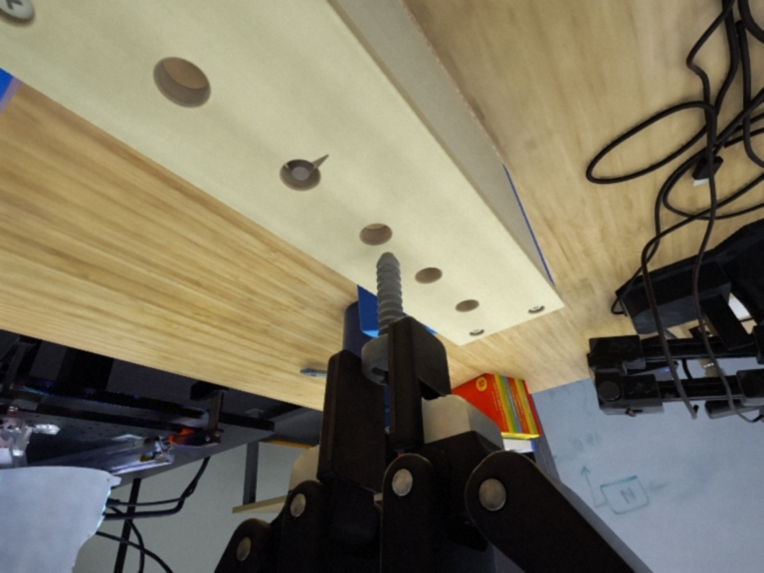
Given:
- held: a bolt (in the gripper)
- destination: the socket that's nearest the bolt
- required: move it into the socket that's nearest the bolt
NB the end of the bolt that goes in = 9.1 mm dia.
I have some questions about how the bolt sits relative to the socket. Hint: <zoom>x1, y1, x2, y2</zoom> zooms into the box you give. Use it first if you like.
<zoom>300, 220, 460, 380</zoom>
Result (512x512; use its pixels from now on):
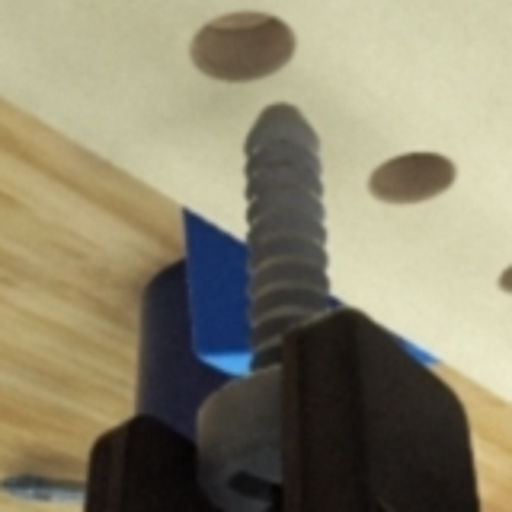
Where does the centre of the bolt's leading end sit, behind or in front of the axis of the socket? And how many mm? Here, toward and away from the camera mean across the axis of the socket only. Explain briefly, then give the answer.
Leading end at (280, 118), socket at (243, 48)
Gap along the axis ≈ 9.4 mm
Pushed straight in, it lands at (272, 59)
Its miss has a component of 15.5 px away from the viewer
Scale that way ≈ 5.21 px/mm
Offset = 15.5 / 5.21 = 3.0 mm
Answer: 3.0 mm behind
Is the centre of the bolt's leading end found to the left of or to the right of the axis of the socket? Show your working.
Leading end at (280, 118), socket at (243, 48)
Gap along the axis ≈ 9.4 mm
Pushed straight in, it lands at (272, 59)
Its miss has a component of 27.2 px to the right
Scale that way ≈ 8.06 px/mm
Offset = 27.2 / 8.06 = 3.4 mm
Answer: right
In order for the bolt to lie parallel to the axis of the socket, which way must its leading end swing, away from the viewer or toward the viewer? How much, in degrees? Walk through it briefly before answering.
If it were straight, the bolt would be seen about 53° from end-on
It's seen about 46° from end-on
Its rear end leans 53 - 46 = 7° toward the viewer, so its leading end points away from the viewer
Answer: 7° toward
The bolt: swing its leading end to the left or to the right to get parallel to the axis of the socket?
left
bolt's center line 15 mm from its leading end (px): (285, 214)
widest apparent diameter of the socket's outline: 99 px
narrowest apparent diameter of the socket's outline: 64 px
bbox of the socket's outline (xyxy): [194, 14, 292, 79]
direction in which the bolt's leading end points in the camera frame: [-0.03, -0.77, 0.64]
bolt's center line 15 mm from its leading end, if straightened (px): (295, 221)
